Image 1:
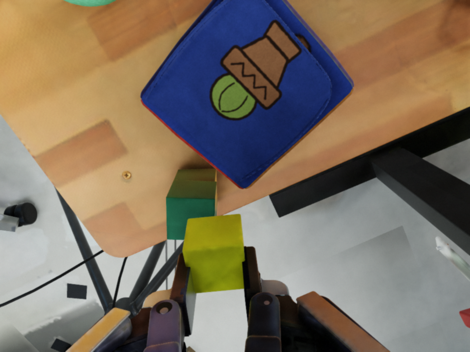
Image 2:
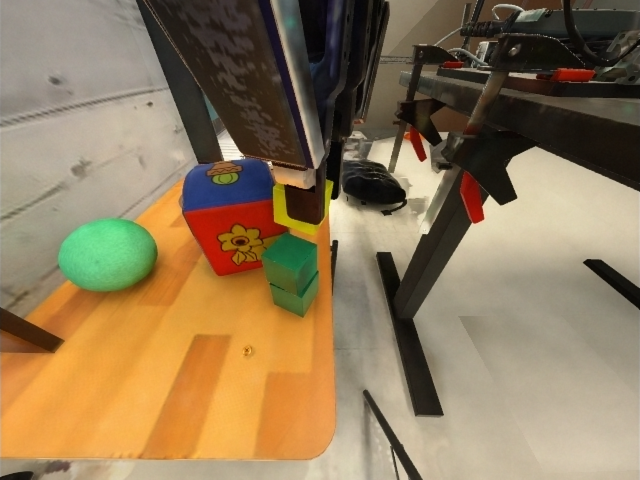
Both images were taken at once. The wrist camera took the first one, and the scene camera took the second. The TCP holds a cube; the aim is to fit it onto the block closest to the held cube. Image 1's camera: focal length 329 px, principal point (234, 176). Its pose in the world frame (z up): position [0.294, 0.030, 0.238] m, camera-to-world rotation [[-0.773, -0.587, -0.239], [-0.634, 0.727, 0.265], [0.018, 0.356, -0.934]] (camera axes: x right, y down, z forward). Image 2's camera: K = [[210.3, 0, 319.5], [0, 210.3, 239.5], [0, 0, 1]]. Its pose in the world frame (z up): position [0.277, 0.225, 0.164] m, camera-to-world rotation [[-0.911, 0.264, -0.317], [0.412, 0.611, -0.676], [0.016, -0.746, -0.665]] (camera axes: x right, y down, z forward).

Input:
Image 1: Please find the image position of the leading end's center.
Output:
(217, 236)

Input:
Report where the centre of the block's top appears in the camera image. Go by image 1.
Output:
(190, 220)

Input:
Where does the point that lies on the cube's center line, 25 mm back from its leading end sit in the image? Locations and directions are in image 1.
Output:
(216, 268)

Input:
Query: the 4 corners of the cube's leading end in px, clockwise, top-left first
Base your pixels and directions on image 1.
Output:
(187, 218), (240, 212), (244, 254), (195, 258)

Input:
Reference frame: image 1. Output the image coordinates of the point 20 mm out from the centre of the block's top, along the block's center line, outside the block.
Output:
(186, 237)

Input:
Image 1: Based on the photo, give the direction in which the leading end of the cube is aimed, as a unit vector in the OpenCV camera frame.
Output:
[-0.04, -0.46, 0.89]

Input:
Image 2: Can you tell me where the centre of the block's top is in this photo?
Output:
(289, 249)

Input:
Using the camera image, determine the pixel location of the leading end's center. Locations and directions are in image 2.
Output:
(302, 217)

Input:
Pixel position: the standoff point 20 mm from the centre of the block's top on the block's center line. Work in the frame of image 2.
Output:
(287, 227)

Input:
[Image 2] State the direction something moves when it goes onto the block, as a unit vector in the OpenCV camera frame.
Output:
[-0.02, 0.75, 0.67]

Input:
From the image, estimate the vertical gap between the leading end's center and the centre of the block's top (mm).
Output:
17.2 mm

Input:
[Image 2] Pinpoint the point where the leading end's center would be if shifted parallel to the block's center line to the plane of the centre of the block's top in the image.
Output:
(303, 236)

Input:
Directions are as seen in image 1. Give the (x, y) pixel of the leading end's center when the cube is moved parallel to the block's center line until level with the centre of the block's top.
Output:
(218, 221)

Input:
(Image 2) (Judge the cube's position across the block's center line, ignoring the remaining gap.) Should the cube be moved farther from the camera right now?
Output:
No

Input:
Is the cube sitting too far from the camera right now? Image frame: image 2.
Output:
Yes

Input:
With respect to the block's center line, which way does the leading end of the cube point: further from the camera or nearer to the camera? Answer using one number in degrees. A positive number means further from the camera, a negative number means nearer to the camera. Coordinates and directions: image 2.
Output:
2.6

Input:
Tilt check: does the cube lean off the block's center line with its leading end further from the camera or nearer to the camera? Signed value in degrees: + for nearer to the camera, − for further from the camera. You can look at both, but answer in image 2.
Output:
-2.6

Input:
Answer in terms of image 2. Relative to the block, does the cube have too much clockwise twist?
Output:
No.

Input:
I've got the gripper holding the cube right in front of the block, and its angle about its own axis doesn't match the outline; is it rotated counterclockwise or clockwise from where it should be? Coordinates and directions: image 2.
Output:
It's rotated 8.3° counterclockwise from where it should be.

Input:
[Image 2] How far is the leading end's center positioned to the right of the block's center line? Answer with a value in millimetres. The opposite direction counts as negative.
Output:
10.6

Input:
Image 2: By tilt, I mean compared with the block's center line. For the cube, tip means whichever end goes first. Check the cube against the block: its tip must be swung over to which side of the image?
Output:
Right
